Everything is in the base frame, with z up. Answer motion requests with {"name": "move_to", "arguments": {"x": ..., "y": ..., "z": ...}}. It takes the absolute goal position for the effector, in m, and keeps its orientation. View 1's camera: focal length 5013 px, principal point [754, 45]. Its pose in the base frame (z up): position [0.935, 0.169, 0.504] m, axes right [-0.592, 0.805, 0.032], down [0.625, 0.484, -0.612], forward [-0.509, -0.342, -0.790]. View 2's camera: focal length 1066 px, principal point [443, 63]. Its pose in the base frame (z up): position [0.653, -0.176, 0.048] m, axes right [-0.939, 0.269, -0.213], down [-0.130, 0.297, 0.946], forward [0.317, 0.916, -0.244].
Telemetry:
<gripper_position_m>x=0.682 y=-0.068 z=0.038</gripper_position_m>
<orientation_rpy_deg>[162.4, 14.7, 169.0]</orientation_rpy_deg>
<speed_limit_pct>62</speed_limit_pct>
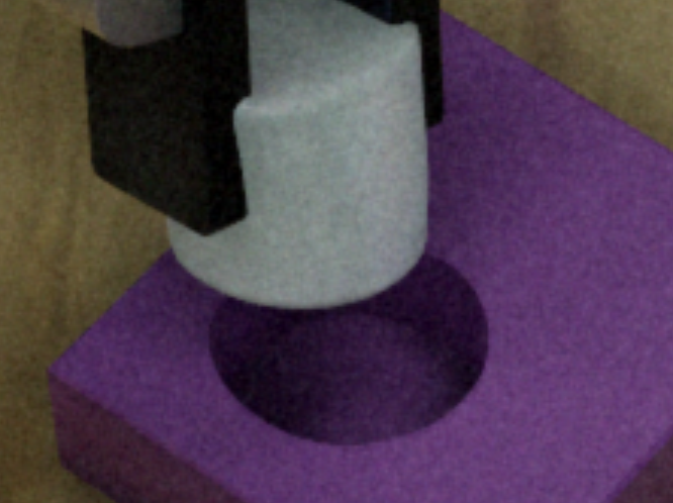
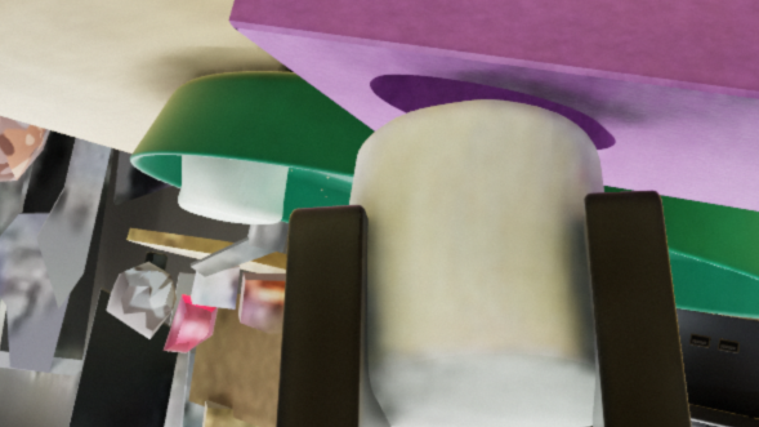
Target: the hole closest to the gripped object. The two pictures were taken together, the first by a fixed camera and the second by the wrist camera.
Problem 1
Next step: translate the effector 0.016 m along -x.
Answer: {"name": "move_to", "arguments": {"x": 0.666, "y": -0.068, "z": 0.038}}
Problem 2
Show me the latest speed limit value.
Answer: 62%
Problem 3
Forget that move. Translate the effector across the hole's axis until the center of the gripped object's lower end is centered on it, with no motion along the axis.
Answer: {"name": "move_to", "arguments": {"x": 0.684, "y": -0.059, "z": 0.038}}
